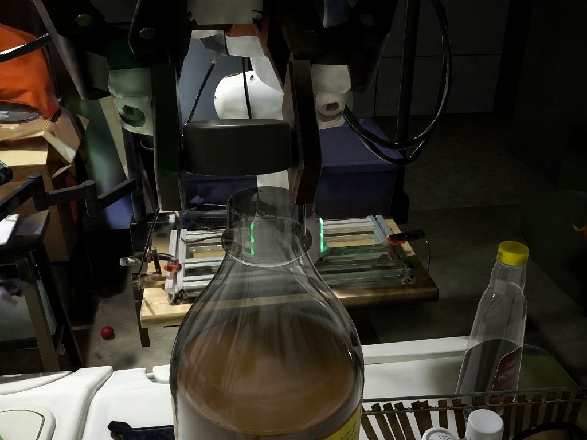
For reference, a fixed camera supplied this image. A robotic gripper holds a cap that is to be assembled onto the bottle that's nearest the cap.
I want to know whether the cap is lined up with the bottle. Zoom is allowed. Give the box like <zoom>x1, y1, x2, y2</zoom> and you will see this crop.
<zoom>120, 140, 360, 380</zoom>
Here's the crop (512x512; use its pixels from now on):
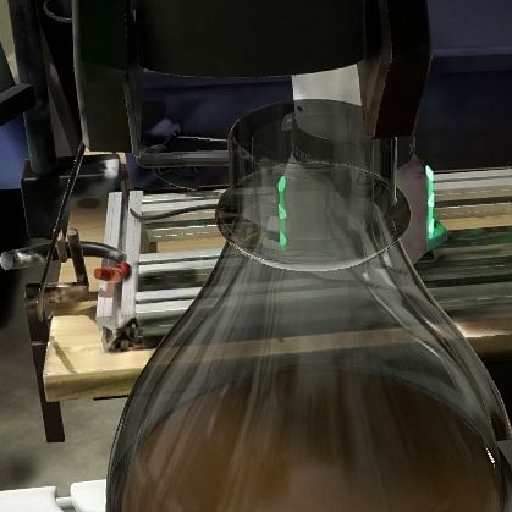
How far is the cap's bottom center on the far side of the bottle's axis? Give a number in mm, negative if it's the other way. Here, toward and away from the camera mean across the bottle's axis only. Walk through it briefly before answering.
Bottom at (253,59), bottle at (311,128)
Gap along the axis ≈ 14.5 mm
Pushed straight on, it lands at (257,157)
Its miss has a component of 27.3 px towards the camera
Scale that way ≈ 2.98 px/mm
Offset = 27.3 / 2.98 = 9.2 mm
=> -9.2
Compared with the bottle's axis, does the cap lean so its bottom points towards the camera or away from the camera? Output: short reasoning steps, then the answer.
If it were straight, the cap would be seen about 69° from end-on
It's seen about 81° from end-on
Its top leans 81 - 69 = 12° away from the camera, so its bottom points towards the camera
=> Towards
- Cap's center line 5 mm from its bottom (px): (251,21)
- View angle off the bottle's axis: 66°
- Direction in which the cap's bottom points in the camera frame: [0.02, 0.97, 0.24]
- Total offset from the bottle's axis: 12.0 mm
